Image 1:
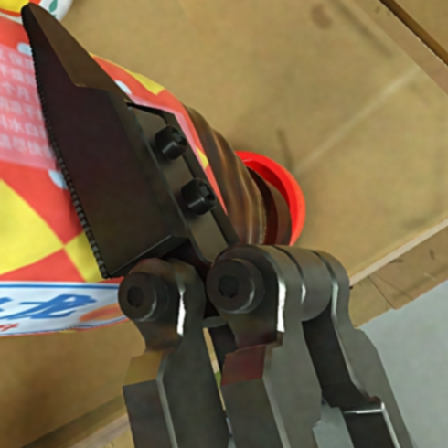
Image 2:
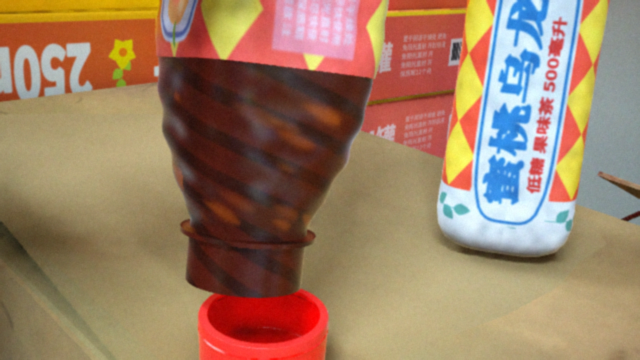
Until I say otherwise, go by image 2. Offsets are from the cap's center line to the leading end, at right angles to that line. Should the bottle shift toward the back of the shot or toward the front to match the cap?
Toward the back

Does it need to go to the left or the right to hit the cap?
right

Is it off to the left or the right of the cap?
left

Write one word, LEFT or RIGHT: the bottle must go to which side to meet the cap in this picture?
RIGHT

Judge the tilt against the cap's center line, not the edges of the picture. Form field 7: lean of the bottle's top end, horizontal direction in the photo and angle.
Right, 4°

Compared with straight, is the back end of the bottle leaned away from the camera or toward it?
Away from the camera
